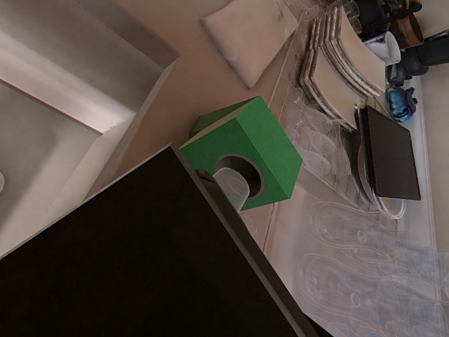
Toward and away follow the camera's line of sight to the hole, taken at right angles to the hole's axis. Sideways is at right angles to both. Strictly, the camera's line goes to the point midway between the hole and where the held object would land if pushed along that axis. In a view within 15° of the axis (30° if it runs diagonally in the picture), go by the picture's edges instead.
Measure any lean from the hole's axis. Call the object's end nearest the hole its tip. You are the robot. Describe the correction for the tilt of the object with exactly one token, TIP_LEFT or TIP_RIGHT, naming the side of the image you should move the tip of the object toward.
TIP_LEFT
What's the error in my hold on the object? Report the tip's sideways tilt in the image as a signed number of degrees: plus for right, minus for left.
3°
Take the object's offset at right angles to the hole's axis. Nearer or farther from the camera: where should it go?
nearer
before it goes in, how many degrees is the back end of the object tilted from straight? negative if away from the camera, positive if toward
-9°
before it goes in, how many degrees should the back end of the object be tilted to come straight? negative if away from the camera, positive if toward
+9°
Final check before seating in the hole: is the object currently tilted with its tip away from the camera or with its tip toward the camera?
It is tilted with its tip 9° toward the camera.
